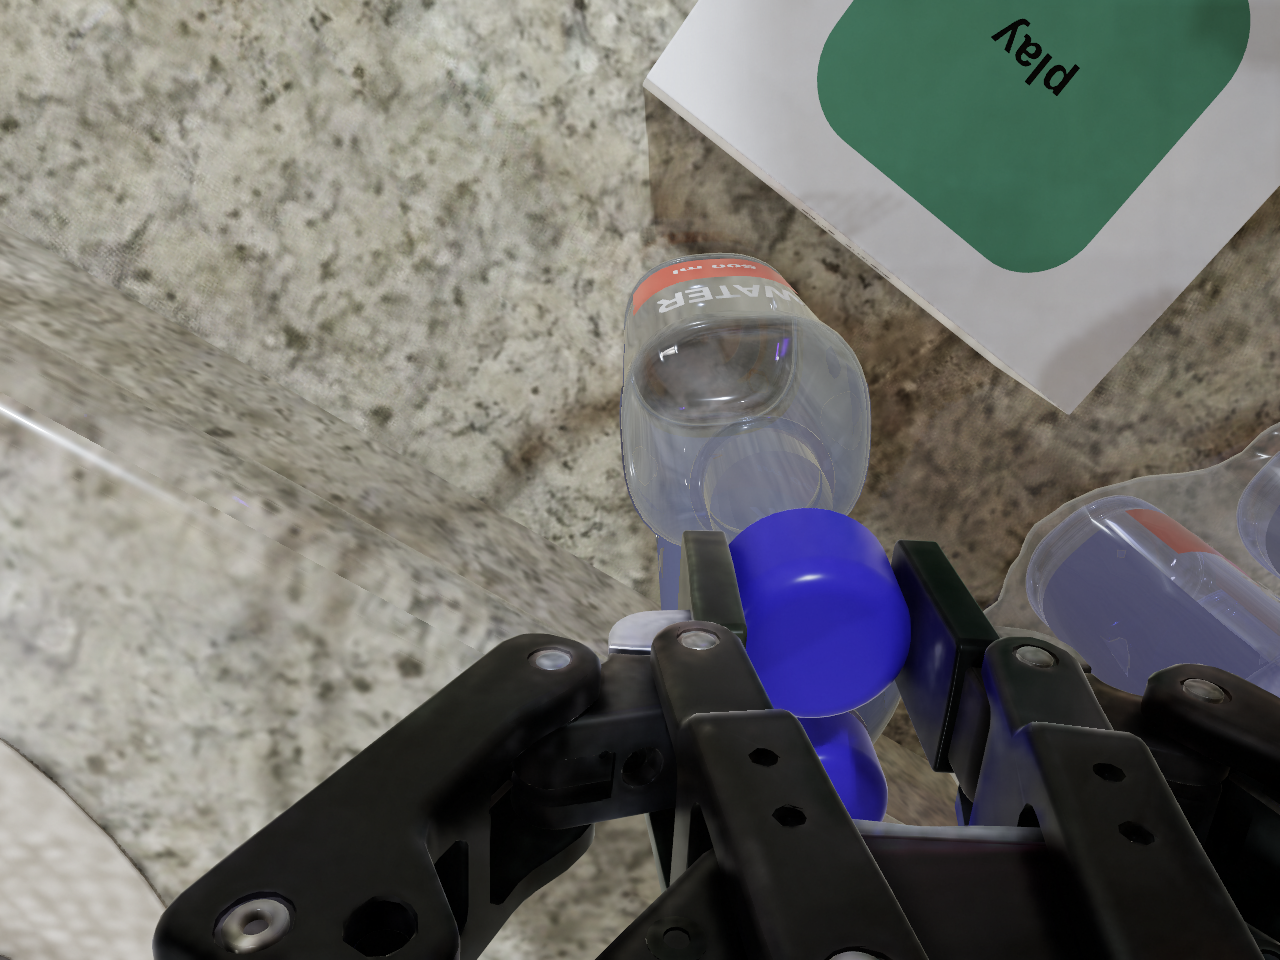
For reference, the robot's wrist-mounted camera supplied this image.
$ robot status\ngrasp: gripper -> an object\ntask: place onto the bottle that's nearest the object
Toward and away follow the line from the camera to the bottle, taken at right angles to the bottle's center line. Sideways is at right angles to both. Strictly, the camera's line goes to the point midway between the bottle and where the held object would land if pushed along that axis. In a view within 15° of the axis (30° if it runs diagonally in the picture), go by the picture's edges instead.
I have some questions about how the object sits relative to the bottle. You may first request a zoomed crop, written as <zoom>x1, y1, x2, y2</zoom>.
<zoom>620, 380, 940, 700</zoom>
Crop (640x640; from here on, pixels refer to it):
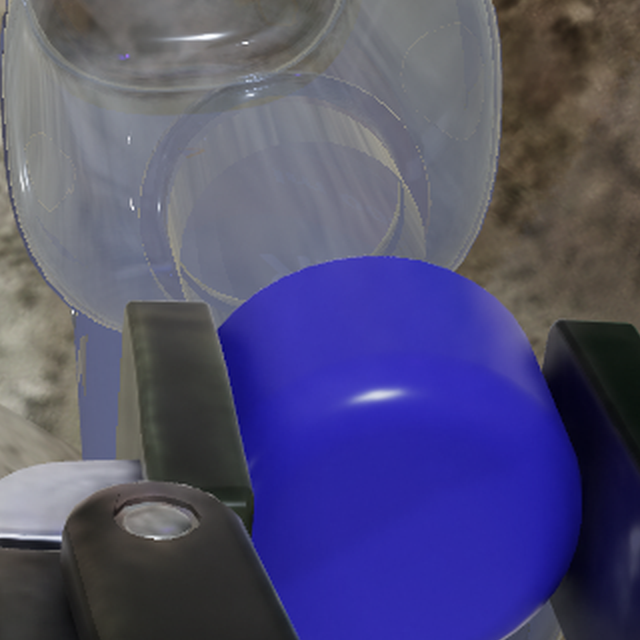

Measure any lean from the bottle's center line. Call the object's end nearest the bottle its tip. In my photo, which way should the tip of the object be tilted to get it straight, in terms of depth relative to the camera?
Away from the camera

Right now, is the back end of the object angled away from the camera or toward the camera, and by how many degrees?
Away from the camera, 5.6 degrees

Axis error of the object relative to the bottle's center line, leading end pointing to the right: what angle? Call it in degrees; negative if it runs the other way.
3.2

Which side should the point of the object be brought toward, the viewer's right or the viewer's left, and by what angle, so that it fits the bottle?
The viewer's left, 3.2°

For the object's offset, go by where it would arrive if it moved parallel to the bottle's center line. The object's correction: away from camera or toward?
Toward the camera.

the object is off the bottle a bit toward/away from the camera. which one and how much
away, 1.9 mm

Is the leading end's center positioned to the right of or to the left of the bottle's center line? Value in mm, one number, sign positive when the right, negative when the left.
0.5

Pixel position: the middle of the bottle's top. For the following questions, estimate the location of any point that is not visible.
(301, 259)

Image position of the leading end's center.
(362, 409)

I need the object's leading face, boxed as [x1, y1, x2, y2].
[185, 253, 539, 552]

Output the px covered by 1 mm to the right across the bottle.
9.9

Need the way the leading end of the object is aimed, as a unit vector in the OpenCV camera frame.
[0.01, -0.45, 0.89]

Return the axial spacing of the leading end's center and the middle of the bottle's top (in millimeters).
31.0

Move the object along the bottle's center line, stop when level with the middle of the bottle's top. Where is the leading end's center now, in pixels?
(312, 273)
